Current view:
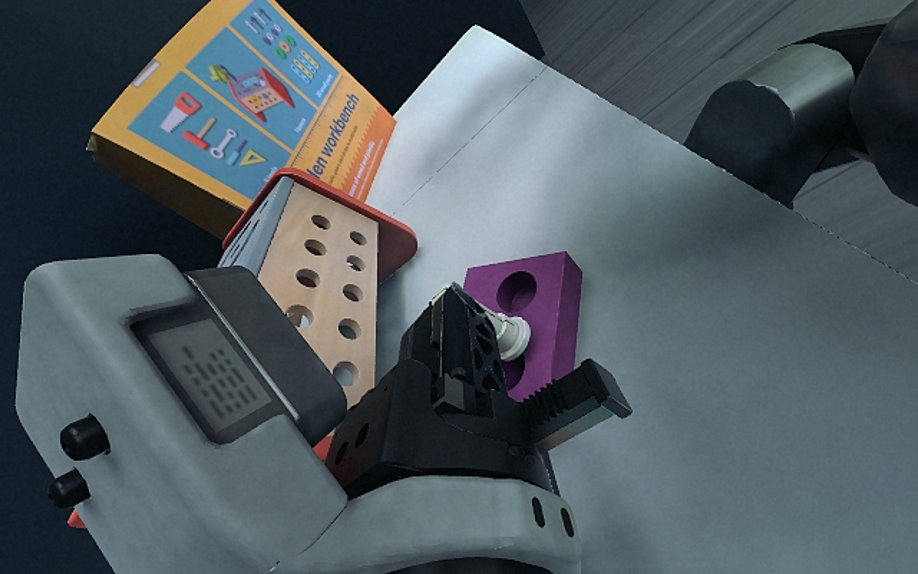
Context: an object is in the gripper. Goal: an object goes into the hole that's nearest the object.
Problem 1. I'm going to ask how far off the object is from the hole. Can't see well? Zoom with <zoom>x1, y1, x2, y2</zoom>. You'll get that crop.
<zoom>420, 240, 590, 410</zoom>
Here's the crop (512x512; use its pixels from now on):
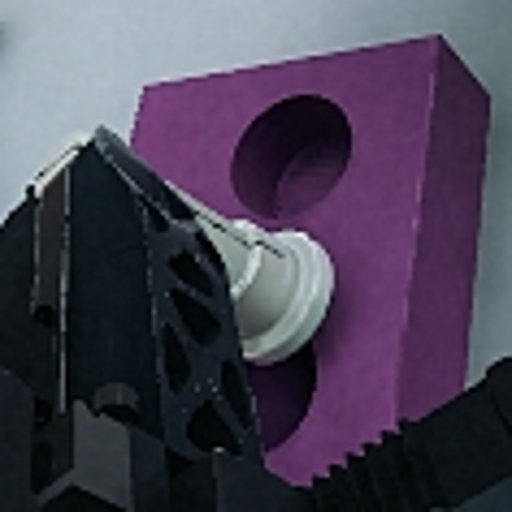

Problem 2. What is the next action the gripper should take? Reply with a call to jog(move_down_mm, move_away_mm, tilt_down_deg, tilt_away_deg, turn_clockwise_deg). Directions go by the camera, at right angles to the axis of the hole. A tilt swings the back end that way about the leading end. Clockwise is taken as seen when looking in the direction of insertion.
jog(17.1, 1.6, 1, -16, 0)

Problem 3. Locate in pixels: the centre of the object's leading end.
[284, 302]

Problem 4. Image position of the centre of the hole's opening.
[248, 379]

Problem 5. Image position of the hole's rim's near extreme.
[306, 413]

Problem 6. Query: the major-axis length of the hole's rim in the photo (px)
154

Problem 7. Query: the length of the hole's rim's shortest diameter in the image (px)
126

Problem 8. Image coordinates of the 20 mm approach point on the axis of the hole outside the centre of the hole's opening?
[190, 351]

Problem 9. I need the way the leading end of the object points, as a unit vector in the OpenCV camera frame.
[0.76, 0.50, 0.41]

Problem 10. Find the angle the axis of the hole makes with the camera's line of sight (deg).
36

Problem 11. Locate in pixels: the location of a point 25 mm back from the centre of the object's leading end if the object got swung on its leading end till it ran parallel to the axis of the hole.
[214, 260]

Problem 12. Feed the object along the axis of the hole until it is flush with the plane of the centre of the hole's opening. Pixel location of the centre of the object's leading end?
[292, 307]
